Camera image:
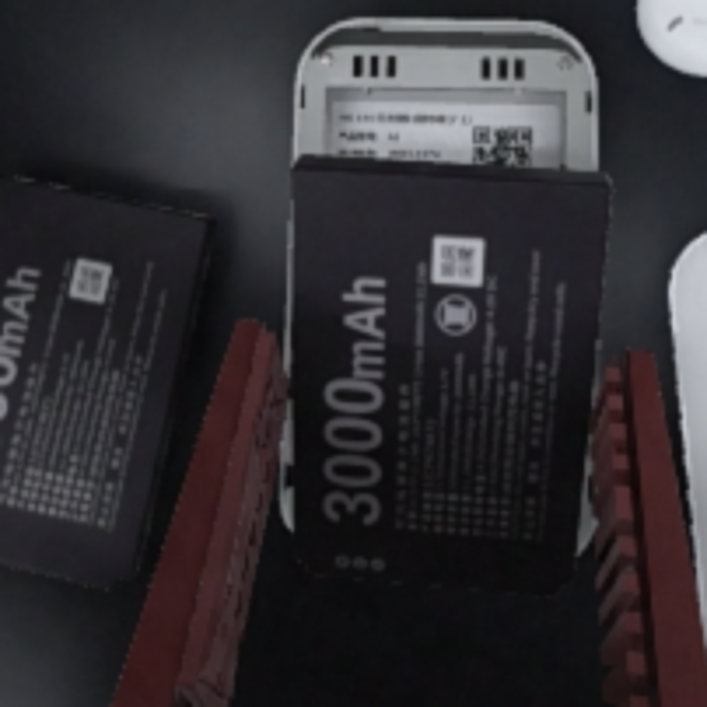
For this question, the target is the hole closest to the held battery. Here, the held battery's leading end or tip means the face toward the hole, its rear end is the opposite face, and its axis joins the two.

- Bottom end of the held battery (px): [441, 371]
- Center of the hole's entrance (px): [441, 282]
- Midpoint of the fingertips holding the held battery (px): [440, 373]
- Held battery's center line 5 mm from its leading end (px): [440, 390]
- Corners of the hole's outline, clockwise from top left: [323, 84], [568, 88], [569, 495], [308, 485]
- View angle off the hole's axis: 8°
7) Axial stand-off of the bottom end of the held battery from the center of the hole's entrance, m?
Hard to tell when looking along the axis: about 0.0180 to 0.0360 m. A side view would help.
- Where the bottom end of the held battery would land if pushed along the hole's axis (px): [443, 340]
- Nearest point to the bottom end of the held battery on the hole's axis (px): [439, 301]
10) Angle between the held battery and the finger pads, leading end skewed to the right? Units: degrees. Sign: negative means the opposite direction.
-1
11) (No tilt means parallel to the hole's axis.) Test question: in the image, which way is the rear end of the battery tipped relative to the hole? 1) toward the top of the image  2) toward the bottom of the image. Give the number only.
2
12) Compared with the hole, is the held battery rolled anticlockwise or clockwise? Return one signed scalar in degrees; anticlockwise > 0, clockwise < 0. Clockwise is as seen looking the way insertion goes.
-2
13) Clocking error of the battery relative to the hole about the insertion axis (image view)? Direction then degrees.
CW 2 deg
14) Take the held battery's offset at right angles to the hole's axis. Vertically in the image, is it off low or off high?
Low
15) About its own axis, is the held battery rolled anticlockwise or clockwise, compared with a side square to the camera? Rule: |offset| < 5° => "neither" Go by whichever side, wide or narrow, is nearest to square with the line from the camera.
neither
